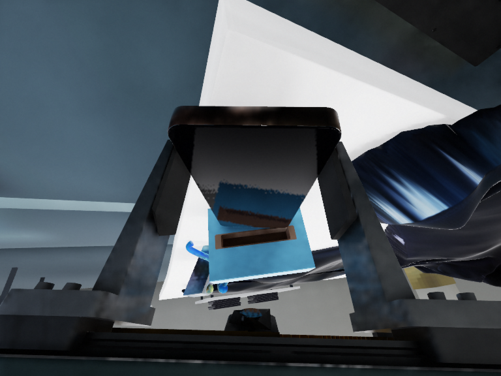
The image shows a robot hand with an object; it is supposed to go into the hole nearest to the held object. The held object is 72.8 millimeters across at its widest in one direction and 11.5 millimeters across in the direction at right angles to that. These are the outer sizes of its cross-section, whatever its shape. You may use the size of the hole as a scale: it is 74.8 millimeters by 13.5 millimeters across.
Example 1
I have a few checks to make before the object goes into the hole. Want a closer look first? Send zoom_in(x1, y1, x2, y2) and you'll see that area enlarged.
zoom_in(120, 50, 400, 330)
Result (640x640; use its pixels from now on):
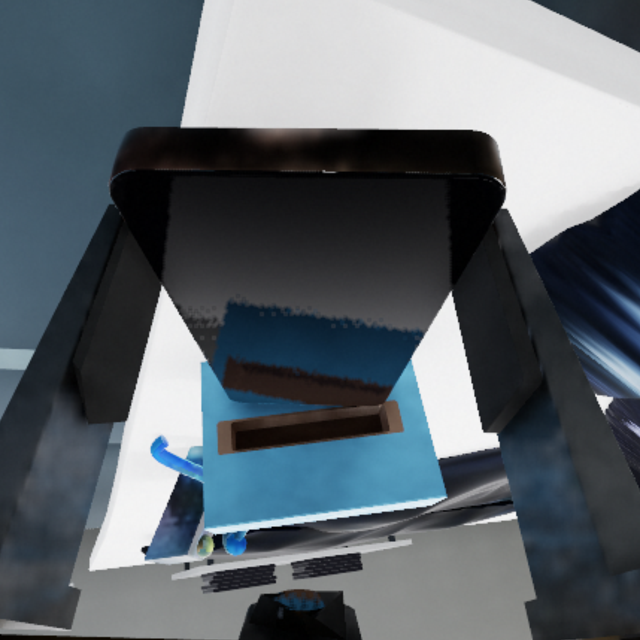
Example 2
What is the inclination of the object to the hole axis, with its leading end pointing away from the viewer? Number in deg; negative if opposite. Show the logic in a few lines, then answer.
Leading end at (306, 393)
50 mm back along its center line: (306, 358)
If it were straight, that would be at (307, 350)
The difference has a component of 8.2 px toward the viewer
At about 2.36 px/mm, that's 8.2 / 2.36 = 3.5 mm
Its back end leans asin(3.5 / 50) = 4° that way, so its leading end points away from the viewer
Answer: 4
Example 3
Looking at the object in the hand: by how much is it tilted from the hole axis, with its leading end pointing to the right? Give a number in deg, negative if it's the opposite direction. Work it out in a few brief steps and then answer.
Leading end at (306, 393)
50 mm back along its center line: (306, 358)
If it were straight, that would be at (307, 350)
The difference has a component of 0.8 px to the left
At about 2.58 px/mm, that's 0.8 / 2.58 = 0.3 mm
Its back end leans asin(0.3 / 50) = 0° that way
Answer: 0
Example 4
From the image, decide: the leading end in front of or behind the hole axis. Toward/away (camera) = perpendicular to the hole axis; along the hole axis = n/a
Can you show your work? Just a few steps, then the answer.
Leading end at (306, 393), hole at (309, 426)
Gap along the axis ≈ 4.3 mm
Pushed straight in, it lands at (306, 396)
Its miss has a component of 30.5 px away from the viewer
Scale that way ≈ 2.02 px/mm
Offset = 30.5 / 2.02 = 15.1 mm
Answer: behind
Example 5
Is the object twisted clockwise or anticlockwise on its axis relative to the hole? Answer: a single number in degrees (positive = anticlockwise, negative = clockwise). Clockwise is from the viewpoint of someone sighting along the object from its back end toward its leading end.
-9
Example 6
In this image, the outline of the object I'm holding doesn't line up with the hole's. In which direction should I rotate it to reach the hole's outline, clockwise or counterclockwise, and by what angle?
Counterclockwise, 9°.
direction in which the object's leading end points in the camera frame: [0.02, 0.42, 0.91]
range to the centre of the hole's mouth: 23.0 cm
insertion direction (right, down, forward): [0.01, 0.48, 0.88]
